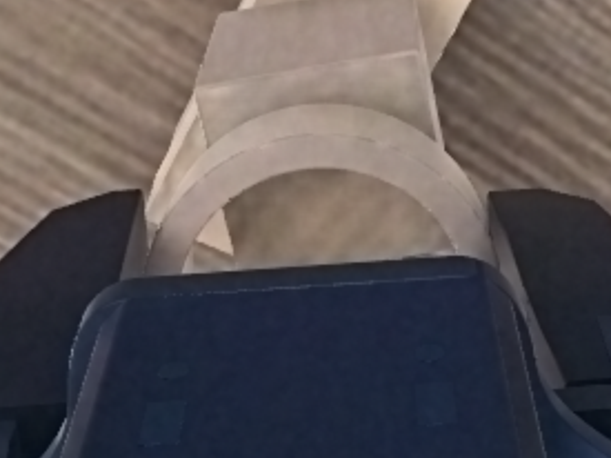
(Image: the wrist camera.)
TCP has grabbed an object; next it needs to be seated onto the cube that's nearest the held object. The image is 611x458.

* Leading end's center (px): (326, 263)
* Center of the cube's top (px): (327, 171)
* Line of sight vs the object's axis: 20°
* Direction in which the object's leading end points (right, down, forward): [-0.07, -0.11, 0.99]
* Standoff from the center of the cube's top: 7.1 mm
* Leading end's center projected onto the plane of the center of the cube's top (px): (327, 237)

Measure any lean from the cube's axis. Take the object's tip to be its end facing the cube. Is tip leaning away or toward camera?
away

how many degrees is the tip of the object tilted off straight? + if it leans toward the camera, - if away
-8°

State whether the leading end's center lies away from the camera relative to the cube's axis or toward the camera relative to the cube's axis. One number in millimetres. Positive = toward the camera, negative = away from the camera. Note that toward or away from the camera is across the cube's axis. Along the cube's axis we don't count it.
-9.3

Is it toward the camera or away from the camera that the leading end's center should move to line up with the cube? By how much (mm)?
Toward, 9.3 mm

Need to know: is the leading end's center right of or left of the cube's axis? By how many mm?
Right, 0.5 mm
